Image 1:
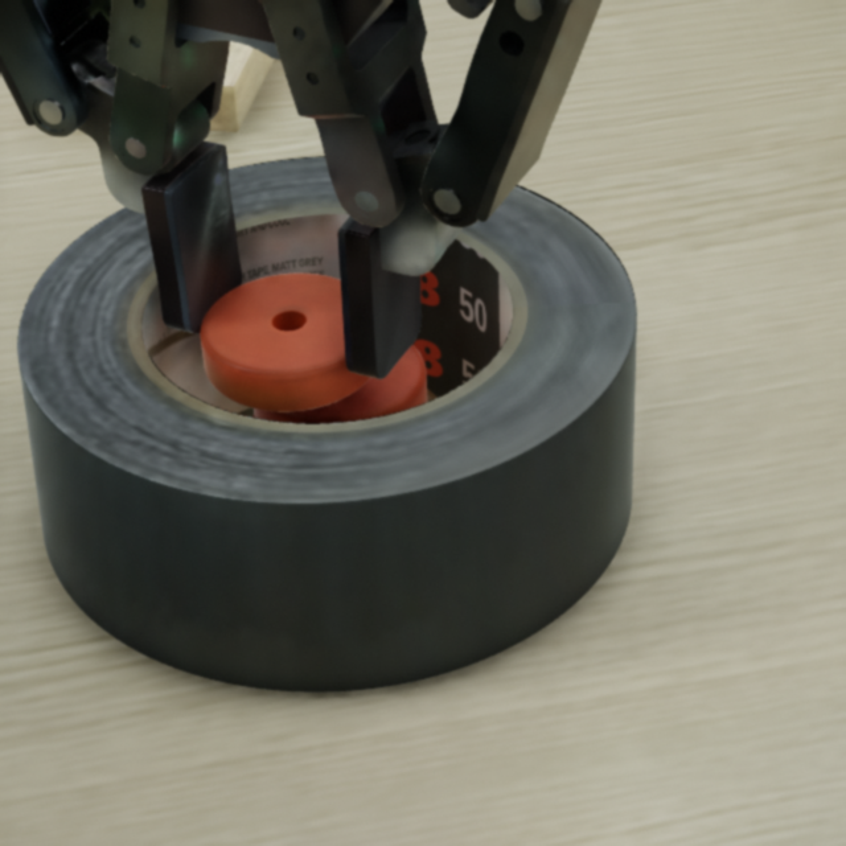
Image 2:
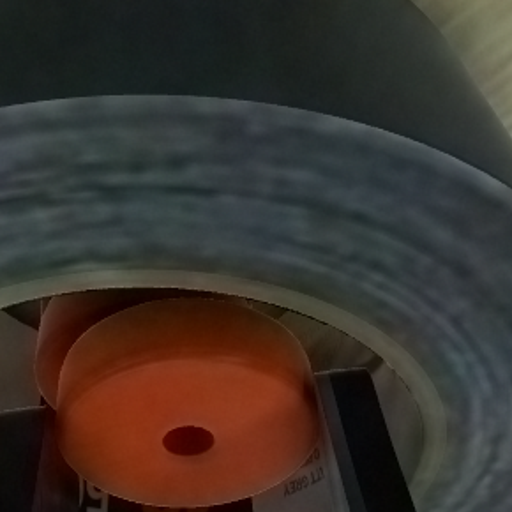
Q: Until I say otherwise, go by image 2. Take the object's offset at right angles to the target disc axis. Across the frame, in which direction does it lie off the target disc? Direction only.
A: right
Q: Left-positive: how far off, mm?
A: -6 mm
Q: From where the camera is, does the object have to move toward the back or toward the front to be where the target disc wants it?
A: back
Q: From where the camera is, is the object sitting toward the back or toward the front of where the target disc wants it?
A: front
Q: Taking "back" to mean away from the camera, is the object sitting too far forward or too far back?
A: too far forward
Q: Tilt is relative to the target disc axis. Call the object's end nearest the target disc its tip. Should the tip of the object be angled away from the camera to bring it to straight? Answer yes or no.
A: no
